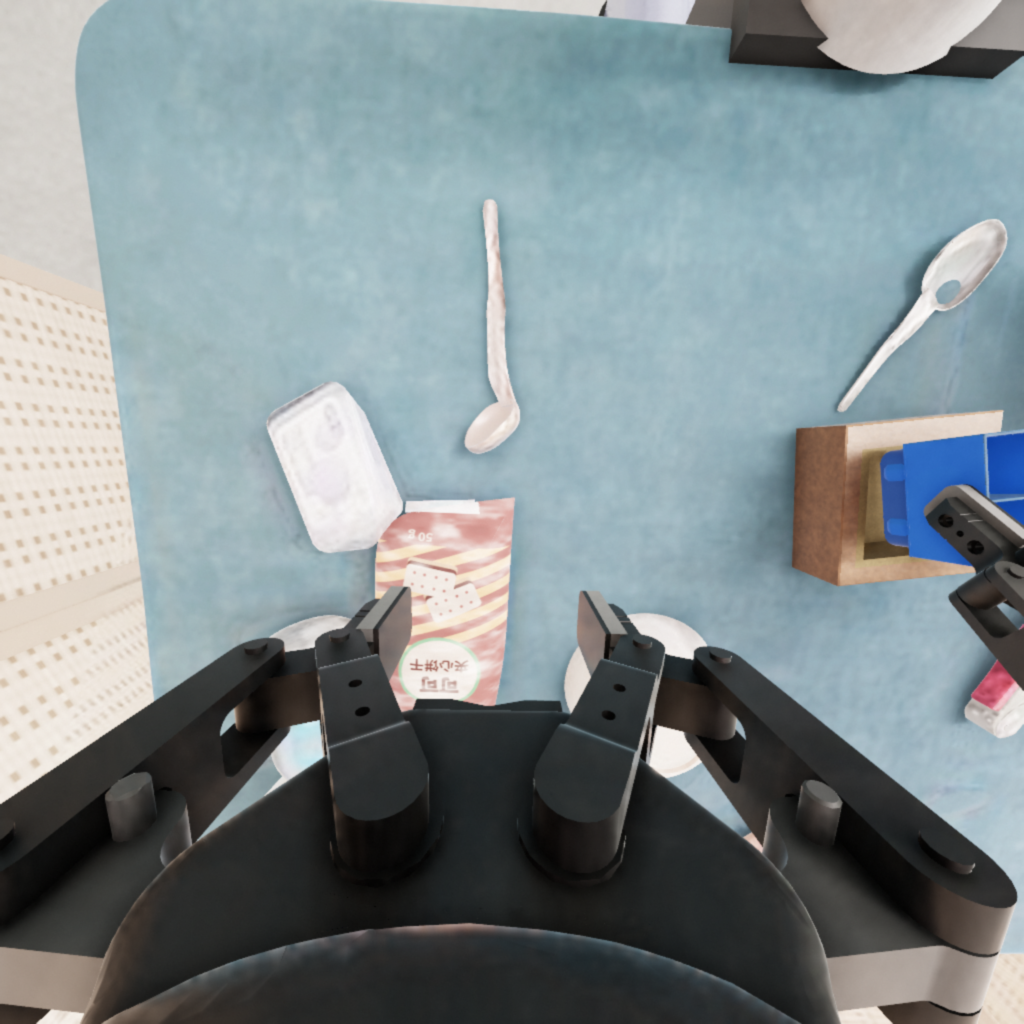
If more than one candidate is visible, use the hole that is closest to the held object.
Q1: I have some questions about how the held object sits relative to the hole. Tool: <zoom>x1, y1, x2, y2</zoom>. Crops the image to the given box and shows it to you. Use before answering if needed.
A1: <zoom>734, 380, 1024, 670</zoom>
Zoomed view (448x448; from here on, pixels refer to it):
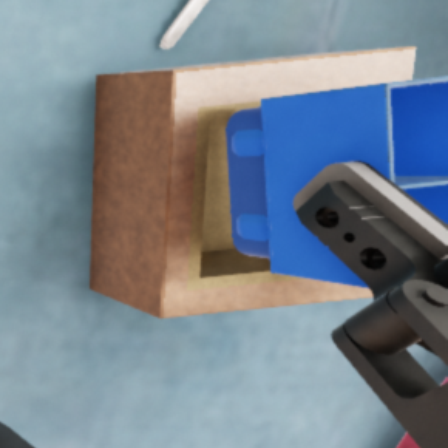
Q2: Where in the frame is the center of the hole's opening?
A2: (285,192)
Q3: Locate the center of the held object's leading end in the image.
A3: (302,177)
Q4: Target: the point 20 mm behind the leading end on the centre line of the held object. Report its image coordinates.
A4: (363,177)
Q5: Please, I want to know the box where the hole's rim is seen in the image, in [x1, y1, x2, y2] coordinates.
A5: [199, 102, 374, 278]
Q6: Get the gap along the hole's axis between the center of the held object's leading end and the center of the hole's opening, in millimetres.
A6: 13 mm
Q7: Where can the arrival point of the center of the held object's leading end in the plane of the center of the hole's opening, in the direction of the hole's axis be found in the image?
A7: (268,173)
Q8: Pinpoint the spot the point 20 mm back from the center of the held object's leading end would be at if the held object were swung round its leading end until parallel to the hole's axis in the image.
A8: (364,184)
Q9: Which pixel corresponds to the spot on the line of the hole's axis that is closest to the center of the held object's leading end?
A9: (320,197)
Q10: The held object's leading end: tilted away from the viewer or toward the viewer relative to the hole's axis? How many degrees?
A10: away, 2.7°
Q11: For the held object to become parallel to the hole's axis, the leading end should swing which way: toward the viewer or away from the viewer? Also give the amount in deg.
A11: toward, 2.7°
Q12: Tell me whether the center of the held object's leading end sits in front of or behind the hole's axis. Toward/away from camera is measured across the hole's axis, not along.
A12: in front
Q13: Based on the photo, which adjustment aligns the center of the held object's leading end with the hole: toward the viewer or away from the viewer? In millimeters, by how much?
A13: away, 10 mm
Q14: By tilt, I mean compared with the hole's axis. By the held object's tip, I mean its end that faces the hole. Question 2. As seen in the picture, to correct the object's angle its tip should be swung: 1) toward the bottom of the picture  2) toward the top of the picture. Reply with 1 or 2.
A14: 2
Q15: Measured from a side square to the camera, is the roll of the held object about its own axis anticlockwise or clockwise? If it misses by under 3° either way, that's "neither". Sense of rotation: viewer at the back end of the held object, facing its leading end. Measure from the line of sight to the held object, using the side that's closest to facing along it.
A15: anticlockwise
